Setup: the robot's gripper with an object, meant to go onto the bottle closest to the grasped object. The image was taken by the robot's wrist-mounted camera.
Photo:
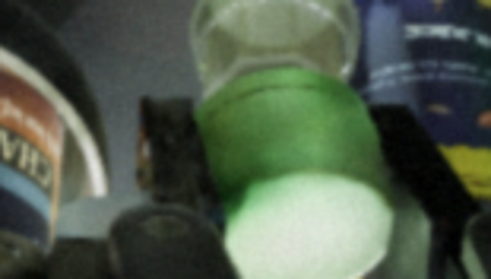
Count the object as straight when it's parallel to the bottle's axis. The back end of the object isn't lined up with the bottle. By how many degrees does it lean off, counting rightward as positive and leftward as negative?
+7.7°
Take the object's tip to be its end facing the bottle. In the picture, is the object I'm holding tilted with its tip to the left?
Yes
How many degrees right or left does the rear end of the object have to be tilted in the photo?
7.7° left.
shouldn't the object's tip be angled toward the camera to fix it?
no
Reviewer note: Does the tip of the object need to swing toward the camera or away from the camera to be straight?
The tip needs to swing 6.0° away from the camera.
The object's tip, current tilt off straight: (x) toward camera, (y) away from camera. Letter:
x
